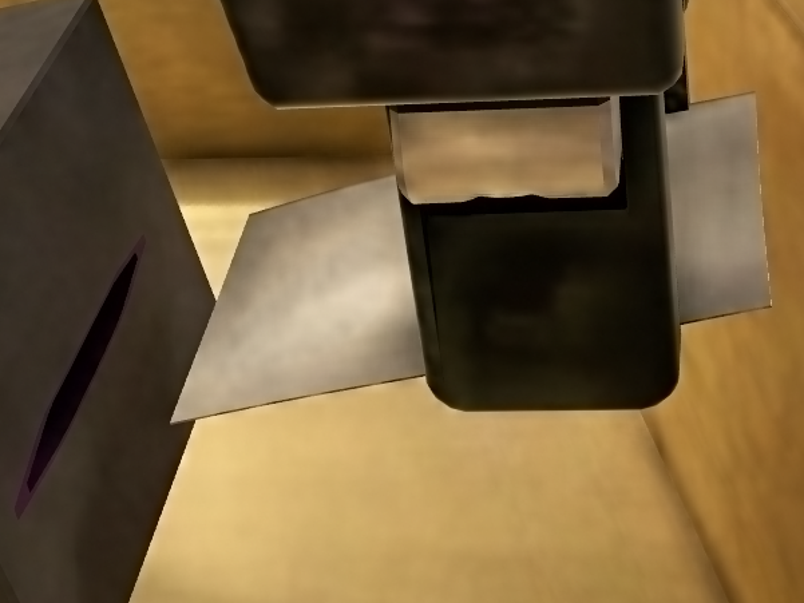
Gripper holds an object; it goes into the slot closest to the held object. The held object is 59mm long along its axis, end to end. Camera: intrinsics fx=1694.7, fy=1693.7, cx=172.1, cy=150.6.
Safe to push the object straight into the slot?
Not yet. Swing the object's tail end 6° down in the image, pivoting on its leading end. Shift the object 3.7 mm down in the image and 8.9 mm towards the camera. Then push it straight in.
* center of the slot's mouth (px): (87, 362)
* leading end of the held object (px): (209, 312)
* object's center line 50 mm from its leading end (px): (672, 203)
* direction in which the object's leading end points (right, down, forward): [-0.89, 0.25, 0.39]
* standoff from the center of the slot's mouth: 10.8 mm
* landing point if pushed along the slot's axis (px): (119, 323)
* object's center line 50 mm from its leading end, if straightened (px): (684, 254)
